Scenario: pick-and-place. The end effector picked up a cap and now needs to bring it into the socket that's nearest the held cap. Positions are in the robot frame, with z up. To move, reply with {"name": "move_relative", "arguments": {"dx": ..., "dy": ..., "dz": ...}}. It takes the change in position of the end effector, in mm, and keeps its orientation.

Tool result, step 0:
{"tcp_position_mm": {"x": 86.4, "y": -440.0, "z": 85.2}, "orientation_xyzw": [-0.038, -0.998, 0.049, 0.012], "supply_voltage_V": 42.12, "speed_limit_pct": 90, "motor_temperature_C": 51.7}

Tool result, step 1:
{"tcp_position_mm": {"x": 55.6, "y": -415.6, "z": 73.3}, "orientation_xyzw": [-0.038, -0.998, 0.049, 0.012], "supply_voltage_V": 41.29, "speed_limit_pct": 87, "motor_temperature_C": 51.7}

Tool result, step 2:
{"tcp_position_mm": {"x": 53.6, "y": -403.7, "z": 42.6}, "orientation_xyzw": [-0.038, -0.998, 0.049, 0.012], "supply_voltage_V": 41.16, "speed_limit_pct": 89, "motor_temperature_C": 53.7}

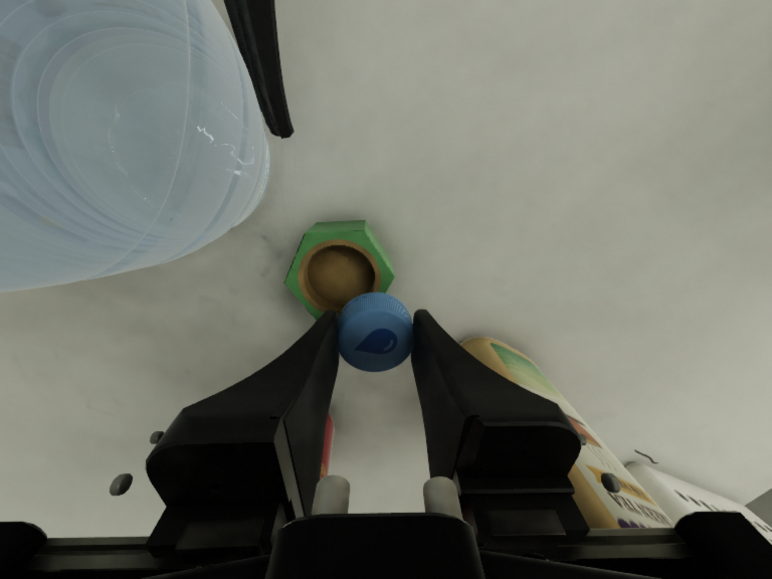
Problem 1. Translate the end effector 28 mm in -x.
{"name": "move_relative", "arguments": {"dx": -28.0, "dy": 0.0, "dz": 0.0}}
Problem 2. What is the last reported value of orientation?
[-0.038, -0.998, 0.049, 0.012]
